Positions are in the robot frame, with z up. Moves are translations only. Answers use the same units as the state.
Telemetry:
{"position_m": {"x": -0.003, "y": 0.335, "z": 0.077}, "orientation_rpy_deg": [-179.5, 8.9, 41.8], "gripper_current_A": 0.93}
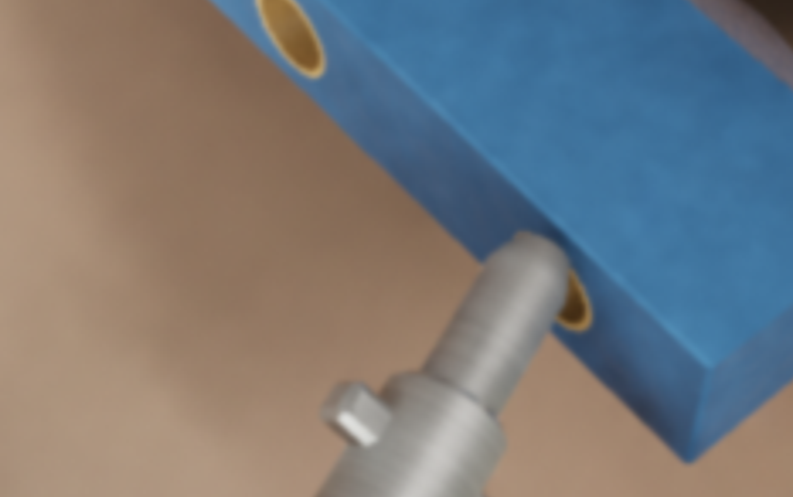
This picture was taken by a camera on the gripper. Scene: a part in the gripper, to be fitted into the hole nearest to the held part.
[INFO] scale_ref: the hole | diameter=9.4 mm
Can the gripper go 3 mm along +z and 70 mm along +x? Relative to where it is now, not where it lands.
{"x": 0.070, "y": 0.000, "z": 0.003}
